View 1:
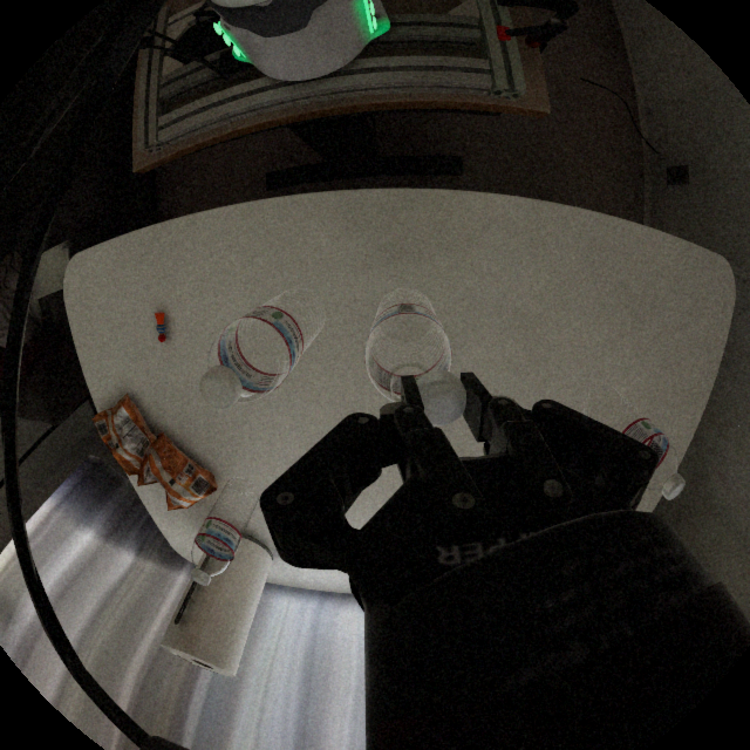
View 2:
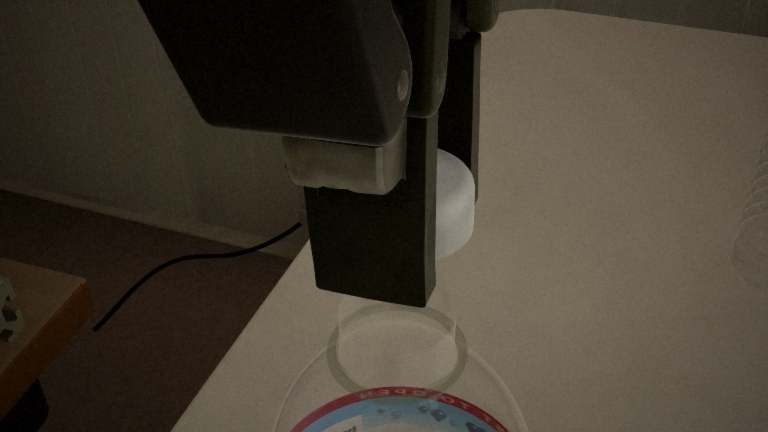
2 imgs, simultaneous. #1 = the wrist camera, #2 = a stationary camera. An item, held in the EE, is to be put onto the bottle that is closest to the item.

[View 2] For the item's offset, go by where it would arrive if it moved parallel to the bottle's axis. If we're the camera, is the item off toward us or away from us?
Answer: away from us
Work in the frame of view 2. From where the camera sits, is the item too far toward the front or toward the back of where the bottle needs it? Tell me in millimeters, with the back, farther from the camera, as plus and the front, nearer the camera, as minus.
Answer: +15 mm
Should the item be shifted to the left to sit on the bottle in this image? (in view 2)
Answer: Yes
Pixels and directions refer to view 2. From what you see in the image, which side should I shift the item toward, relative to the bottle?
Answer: The left
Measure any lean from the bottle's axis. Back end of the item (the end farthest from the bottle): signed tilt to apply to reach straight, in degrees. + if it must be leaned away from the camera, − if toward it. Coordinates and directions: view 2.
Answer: -4.5°
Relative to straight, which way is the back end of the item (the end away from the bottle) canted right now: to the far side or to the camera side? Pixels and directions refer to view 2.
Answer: Far side
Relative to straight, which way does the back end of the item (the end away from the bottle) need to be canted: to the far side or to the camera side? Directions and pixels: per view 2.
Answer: Camera side
